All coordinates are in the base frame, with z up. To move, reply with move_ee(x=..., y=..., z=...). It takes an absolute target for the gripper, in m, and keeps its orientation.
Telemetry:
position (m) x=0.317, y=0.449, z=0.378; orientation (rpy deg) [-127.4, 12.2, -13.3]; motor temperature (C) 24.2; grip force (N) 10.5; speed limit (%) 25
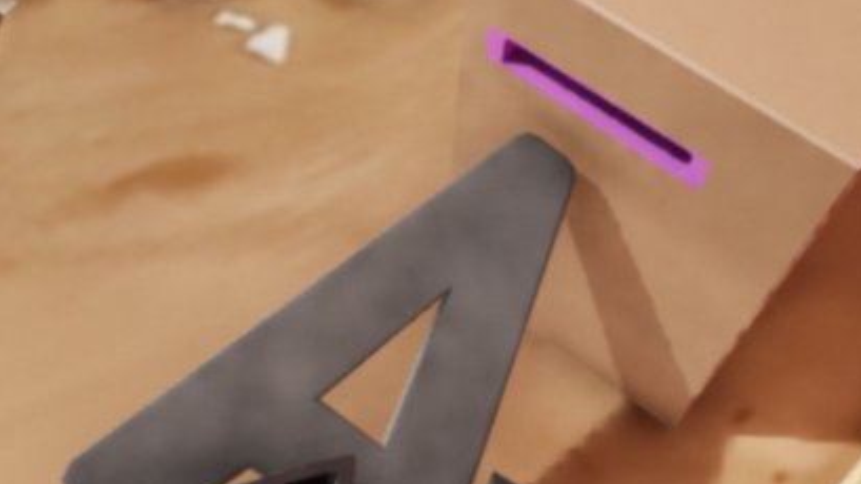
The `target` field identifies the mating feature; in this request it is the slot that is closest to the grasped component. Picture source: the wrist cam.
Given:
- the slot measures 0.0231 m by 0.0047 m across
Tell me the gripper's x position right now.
0.317
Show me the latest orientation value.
[-127.4, 12.2, -13.3]
